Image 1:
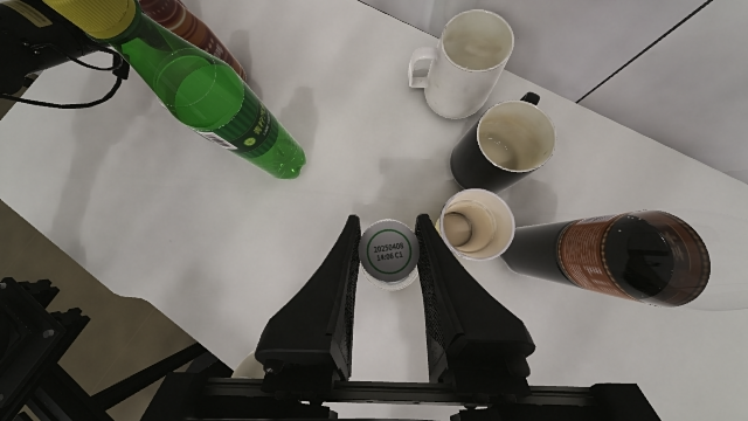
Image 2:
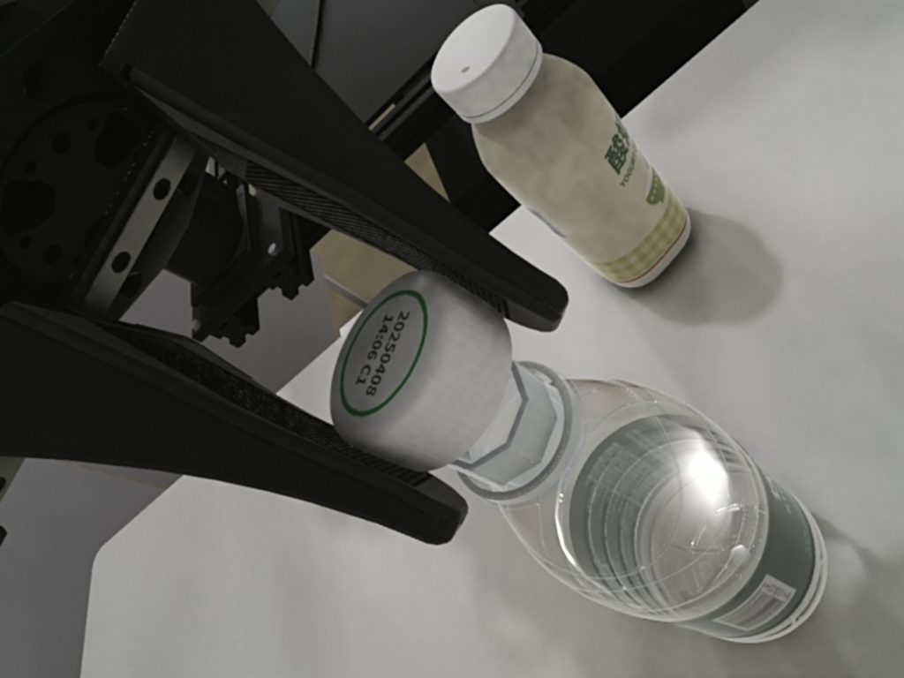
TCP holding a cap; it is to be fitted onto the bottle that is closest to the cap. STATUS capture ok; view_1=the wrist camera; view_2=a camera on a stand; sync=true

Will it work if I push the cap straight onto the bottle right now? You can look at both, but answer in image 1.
No. Swing the cap's rear end 9 degrees up in the image, pivoting on its leading end. Shift the cap 1.4 mm right and 10.1 mm down in the image. Then slide it straight on.
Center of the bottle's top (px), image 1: (390, 262)
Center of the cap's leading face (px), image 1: (388, 247)
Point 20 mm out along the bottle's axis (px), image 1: (391, 265)
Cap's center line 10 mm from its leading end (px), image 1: (388, 250)
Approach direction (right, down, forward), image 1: [0.06, 0.15, 0.99]
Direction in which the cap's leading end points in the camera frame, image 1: [0.03, 0.00, 1.00]
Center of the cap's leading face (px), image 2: (446, 384)
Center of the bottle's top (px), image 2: (472, 408)
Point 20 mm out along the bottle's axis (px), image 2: (406, 372)
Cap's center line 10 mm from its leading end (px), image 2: (401, 361)
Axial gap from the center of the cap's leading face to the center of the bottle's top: 19.4 mm
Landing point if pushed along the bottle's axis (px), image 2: (510, 420)
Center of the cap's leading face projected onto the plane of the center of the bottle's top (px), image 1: (388, 246)
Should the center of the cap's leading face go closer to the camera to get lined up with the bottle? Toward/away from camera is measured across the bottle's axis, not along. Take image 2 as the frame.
No
